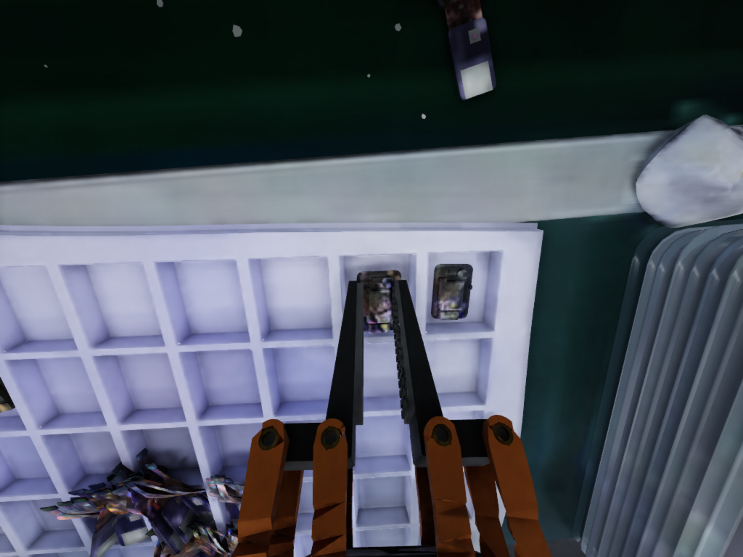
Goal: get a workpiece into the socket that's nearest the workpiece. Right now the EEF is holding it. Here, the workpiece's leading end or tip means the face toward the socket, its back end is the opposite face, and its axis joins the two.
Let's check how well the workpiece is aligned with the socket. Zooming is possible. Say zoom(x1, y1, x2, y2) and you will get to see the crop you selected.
zoom(280, 220, 450, 390)
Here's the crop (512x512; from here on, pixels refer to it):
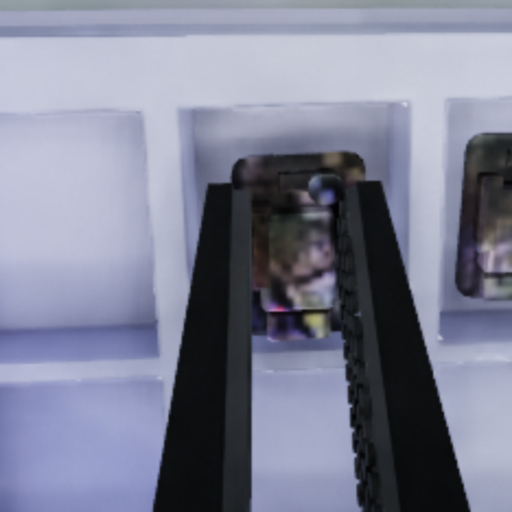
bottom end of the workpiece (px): (300, 245)
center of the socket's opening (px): (297, 233)
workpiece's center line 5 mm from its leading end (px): (302, 256)
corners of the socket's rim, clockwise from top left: (177, 107), (411, 100), (406, 346), (192, 356)
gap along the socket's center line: 6.8 mm
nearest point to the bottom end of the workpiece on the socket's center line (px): (300, 244)
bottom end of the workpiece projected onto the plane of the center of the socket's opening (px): (298, 234)

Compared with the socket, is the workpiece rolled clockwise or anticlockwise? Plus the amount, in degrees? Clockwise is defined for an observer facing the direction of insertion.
anticlockwise, 1 degree

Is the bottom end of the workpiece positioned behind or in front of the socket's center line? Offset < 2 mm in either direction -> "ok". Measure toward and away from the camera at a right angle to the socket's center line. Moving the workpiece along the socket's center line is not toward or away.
ok

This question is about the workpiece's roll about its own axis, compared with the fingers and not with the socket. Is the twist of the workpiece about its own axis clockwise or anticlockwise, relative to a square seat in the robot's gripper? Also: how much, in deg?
anticlockwise, 2 degrees

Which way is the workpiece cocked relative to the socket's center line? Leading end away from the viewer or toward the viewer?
toward

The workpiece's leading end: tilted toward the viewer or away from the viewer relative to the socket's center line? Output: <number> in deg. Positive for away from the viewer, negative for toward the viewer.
-4
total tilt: 4 degrees
